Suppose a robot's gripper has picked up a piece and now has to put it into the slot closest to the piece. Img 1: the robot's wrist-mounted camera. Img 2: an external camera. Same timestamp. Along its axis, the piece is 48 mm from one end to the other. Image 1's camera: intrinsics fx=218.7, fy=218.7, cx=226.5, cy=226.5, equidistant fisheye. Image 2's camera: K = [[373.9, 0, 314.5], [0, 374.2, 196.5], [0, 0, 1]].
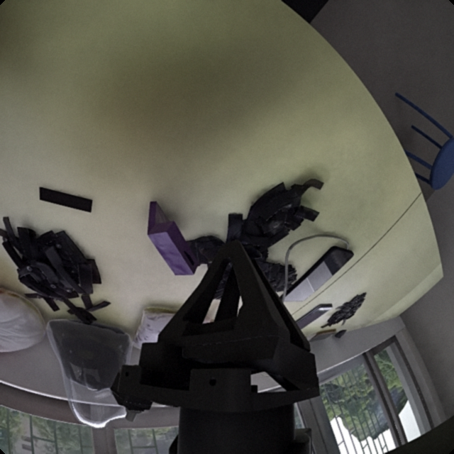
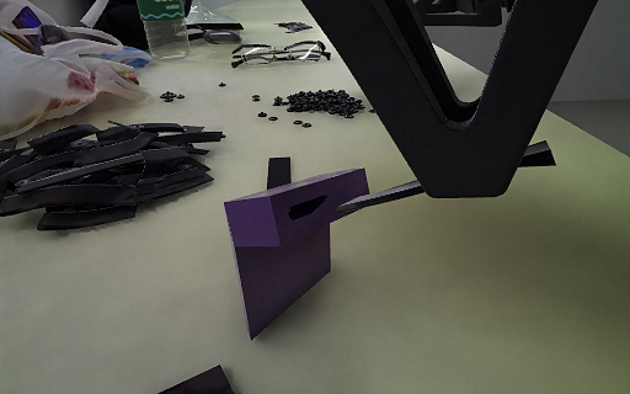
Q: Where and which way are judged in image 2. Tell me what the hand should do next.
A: Tilt the piece's back end 9° toward the bottom of the picture and 5° to the near side, pivoting on its leading end. Then slide it straight in.
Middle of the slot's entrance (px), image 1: [189, 257]
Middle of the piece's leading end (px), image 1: [203, 256]
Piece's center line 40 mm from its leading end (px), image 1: [248, 252]
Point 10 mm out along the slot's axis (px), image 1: [199, 256]
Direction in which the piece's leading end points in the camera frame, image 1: [-0.83, 0.14, 0.55]
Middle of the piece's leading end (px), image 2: [346, 205]
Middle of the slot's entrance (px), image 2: [310, 207]
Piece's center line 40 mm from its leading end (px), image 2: [509, 160]
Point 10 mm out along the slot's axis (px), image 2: [337, 204]
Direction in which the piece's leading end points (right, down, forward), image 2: [-0.78, 0.24, 0.58]
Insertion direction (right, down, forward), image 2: [-0.75, 0.09, 0.66]
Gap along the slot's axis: 13.5 mm
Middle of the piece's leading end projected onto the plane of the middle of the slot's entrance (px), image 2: [309, 208]
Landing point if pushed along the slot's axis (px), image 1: [189, 257]
